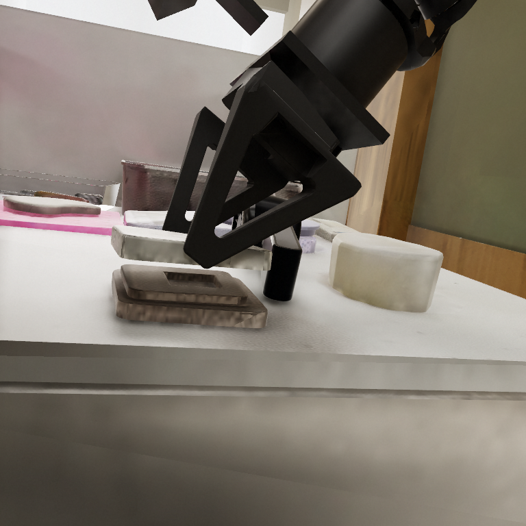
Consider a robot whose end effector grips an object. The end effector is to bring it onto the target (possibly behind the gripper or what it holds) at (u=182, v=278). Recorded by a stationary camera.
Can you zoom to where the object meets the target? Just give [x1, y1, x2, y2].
[50, 150, 330, 430]
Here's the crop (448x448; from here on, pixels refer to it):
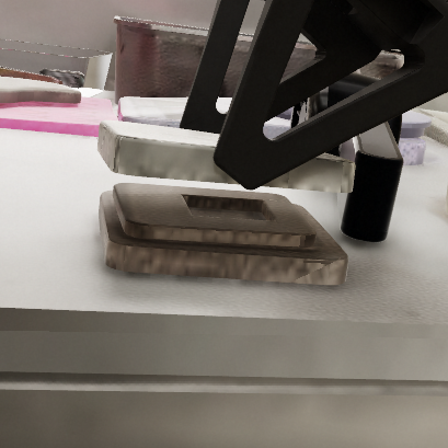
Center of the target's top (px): (211, 205)
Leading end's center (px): (224, 169)
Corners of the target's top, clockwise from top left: (114, 179), (284, 192), (322, 235), (117, 221)
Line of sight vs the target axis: 77 deg
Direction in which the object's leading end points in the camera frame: [-0.11, 0.99, 0.10]
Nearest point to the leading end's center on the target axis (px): (217, 155)
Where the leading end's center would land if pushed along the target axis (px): (218, 223)
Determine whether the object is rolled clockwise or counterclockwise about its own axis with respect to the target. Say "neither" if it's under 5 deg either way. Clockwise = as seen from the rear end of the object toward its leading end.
neither
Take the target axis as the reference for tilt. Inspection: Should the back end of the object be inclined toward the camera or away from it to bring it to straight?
The back end should be inclined 4° toward the camera.
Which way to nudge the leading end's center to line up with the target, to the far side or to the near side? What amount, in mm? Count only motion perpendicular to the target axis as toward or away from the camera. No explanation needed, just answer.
Far side, 26 mm
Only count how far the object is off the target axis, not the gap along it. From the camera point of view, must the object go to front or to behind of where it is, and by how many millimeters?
To behind, 26 mm
